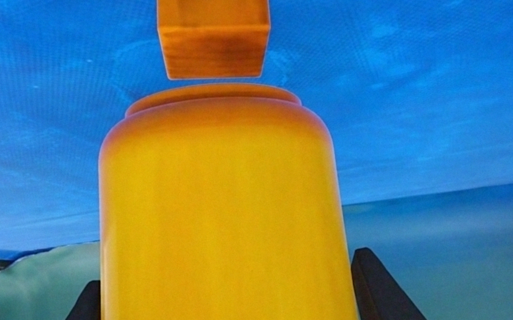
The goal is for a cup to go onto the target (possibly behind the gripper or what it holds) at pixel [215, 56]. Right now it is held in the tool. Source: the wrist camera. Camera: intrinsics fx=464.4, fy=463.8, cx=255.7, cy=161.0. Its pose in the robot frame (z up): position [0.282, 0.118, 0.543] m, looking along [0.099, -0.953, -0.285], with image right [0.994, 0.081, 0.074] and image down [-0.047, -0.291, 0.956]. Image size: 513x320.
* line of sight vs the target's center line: 60 degrees
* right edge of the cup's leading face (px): [300, 105]
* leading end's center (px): [214, 111]
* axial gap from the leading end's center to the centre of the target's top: 18 mm
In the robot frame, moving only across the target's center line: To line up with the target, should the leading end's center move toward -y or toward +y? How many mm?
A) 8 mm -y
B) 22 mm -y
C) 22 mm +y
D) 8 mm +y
A
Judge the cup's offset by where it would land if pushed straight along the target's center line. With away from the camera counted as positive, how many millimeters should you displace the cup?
8 mm
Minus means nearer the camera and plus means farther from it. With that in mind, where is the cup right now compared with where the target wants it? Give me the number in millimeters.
-8 mm
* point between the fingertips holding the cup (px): [233, 295]
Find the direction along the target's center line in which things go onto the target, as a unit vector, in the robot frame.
[0.00, 0.00, -1.00]
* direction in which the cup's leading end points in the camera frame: [-0.09, -0.98, 0.16]
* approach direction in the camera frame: [-0.07, -0.96, 0.28]
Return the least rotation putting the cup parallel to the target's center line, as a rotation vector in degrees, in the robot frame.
[-7, -2, 0]
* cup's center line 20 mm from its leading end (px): [222, 202]
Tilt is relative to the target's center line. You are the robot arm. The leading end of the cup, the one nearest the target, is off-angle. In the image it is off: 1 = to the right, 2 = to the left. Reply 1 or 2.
2
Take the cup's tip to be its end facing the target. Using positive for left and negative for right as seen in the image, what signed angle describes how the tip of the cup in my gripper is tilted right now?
2°
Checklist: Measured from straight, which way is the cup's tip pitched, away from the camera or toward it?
The tip is pitched 7° toward the camera.
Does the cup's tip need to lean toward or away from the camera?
It needs to lean away from the camera.
